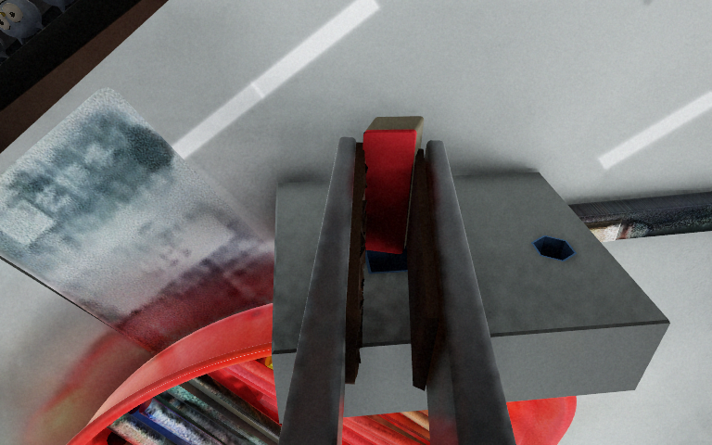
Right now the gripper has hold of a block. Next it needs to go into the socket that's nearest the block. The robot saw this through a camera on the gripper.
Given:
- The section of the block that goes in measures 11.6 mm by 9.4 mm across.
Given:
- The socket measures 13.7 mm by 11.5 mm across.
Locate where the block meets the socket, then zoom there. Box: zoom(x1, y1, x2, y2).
zoom(240, 110, 490, 360)
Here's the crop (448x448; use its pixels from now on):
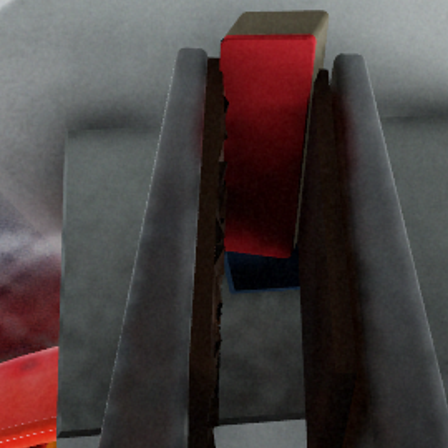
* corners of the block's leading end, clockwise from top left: [233, 214], [304, 228], [290, 265], [214, 249]
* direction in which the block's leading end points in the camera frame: [-0.01, 0.83, 0.56]
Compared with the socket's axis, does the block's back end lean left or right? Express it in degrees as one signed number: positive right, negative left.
0
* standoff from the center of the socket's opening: 8.7 mm
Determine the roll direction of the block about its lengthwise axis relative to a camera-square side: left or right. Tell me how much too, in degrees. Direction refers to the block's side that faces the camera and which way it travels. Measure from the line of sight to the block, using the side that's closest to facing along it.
13° left
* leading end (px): [260, 238]
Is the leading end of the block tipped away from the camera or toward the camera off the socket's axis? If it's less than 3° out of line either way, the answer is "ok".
ok
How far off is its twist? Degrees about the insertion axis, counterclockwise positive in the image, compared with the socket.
-24
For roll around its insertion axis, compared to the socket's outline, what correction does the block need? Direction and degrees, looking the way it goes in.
Counterclockwise 24°
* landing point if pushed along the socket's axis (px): [257, 284]
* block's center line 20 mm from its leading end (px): [267, 117]
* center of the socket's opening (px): [272, 264]
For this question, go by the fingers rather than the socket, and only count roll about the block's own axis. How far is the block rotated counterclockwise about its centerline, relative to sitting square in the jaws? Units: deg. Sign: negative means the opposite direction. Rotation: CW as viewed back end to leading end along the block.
-16
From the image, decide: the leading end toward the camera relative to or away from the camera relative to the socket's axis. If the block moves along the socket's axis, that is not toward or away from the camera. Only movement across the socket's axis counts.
toward
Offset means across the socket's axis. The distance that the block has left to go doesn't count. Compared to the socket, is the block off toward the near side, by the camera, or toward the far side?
Toward the near side, 5.2 mm.
